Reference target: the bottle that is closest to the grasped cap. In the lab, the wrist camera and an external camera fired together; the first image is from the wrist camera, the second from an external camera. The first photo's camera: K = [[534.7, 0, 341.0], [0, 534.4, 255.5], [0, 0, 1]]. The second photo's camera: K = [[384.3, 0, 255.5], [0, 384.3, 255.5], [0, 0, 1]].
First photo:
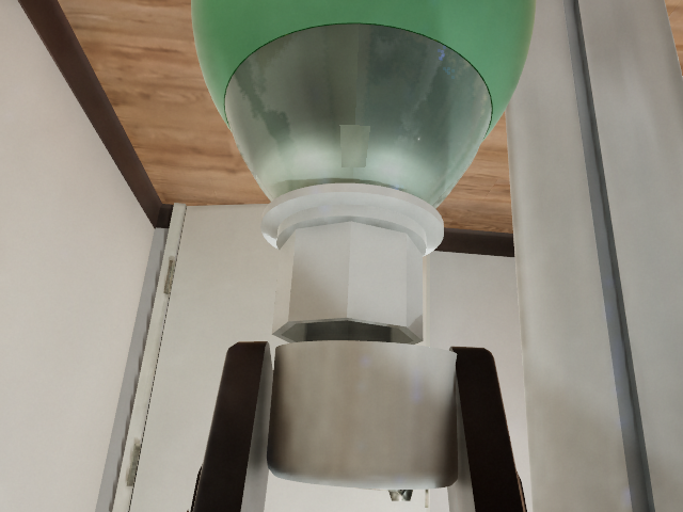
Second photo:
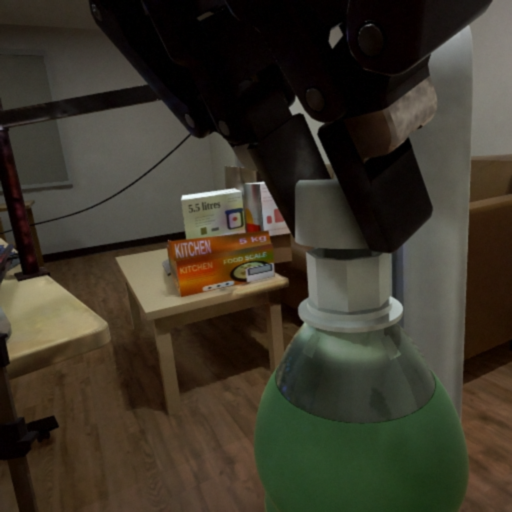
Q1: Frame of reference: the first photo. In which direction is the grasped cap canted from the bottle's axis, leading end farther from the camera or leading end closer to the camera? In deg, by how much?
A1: Closer, 5 deg
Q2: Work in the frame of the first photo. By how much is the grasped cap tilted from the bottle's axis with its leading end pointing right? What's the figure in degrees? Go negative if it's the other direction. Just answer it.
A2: -1
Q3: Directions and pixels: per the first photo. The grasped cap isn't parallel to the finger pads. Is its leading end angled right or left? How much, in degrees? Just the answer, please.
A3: Right, 1 deg
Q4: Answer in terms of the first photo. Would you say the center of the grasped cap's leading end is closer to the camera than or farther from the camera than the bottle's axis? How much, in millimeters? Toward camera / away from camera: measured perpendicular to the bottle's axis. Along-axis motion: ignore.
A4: Farther, 1.9 mm
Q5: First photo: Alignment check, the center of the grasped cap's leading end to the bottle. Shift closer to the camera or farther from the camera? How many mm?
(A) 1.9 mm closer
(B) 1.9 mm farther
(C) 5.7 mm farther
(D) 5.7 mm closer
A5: A
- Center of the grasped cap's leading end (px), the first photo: (366, 354)
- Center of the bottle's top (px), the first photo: (347, 338)
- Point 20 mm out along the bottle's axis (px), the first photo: (340, 469)
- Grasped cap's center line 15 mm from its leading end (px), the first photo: (363, 450)
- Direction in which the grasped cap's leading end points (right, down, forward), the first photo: [0.05, -0.95, 0.29]
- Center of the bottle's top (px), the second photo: (346, 249)
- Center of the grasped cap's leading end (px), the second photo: (343, 240)
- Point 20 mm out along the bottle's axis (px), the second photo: (344, 183)
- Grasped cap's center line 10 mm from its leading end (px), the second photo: (343, 209)
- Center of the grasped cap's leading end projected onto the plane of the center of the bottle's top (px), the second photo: (343, 247)
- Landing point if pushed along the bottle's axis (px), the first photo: (366, 342)
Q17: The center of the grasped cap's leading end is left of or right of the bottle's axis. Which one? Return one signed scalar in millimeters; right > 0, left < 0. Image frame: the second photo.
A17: -0.9
